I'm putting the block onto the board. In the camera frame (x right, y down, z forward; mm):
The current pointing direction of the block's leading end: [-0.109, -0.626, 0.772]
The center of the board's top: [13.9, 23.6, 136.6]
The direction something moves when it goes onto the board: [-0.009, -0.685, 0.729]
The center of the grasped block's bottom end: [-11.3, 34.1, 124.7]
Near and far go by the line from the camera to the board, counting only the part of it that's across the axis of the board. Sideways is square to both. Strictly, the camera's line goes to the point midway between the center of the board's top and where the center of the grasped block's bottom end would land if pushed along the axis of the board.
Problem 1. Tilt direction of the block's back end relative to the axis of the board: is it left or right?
right

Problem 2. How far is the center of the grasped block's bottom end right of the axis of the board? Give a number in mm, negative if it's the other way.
-25.3

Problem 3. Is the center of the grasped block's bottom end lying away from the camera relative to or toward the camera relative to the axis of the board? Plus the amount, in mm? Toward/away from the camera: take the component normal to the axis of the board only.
0.9 mm toward

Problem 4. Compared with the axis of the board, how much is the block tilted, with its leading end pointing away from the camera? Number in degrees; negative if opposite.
+4
